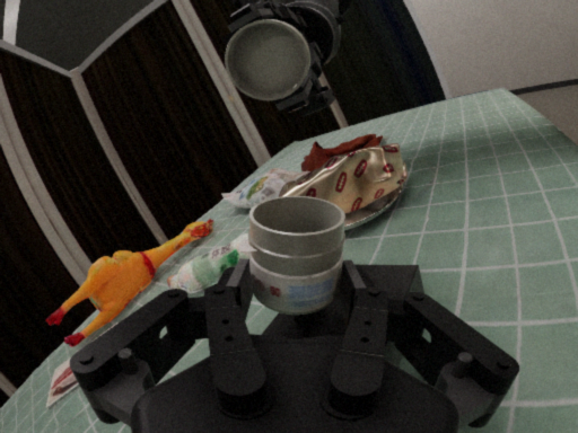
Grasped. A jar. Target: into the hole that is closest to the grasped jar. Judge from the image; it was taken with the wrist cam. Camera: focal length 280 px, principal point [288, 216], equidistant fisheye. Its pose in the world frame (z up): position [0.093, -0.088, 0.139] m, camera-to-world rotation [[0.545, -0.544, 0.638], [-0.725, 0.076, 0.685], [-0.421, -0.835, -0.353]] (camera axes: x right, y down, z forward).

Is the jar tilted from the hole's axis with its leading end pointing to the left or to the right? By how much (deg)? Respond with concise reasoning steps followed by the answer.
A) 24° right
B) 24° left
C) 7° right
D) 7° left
Leading end at [295, 287]
30 mm back along its center line: [296, 241]
If it were straight, that would be at [271, 245]
The difference has a component of 24.4 px to the right
At about 1.97 px/mm, that's 24.4 / 1.97 = 12.4 mm
Its rear end leans asin(12.4 / 30) = 24° that way, so its leading end points to the left
Answer: B
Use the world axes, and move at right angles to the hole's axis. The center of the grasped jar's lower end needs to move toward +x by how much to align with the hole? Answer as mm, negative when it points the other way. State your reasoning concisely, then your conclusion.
Move to the right ≈ 14.2 mm, along [0.77, -0.64, 0.00]
Move further from the camera ≈ -5.0 mm, along [0.64, 0.77, 0.00]
x: 14.2 × 0.77 + -5.0 × 0.64 = 7.7 mm
Answer: 7.7
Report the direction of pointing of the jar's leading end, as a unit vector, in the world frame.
[-0.24, 0.36, -0.90]
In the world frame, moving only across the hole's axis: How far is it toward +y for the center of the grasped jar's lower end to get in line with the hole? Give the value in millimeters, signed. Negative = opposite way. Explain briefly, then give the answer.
Move to the right ≈ 14.2 mm, along [0.77, -0.64, 0.00]
Move further from the camera ≈ -5.0 mm, along [0.64, 0.77, 0.00]
y: 14.2 × -0.64 + -5.0 × 0.77 = -12.9 mm
Answer: -12.9
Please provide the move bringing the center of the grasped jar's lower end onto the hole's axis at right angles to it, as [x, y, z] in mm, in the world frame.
[7.7, -12.9, 0.0]
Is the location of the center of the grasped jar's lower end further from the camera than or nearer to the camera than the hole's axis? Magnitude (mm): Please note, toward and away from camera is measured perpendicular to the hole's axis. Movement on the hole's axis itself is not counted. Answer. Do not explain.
5.0 mm further
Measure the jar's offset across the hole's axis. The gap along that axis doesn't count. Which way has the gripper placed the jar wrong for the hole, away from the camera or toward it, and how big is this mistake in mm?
Away from the camera, 5.0 mm.
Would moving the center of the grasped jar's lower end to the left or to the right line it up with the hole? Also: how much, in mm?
14.2 mm right
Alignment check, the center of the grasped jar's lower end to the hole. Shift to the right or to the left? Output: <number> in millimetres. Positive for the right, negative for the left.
14.2
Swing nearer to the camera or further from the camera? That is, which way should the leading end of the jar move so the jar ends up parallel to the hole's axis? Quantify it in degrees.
8° nearer
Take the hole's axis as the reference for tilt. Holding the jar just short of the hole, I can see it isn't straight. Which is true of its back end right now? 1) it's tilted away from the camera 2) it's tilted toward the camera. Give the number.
2
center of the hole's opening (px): [333, 306]
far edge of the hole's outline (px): [320, 285]
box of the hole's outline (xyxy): [294, 277, 375, 341]
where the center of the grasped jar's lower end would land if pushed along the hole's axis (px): [310, 313]
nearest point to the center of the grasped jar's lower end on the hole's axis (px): [320, 280]
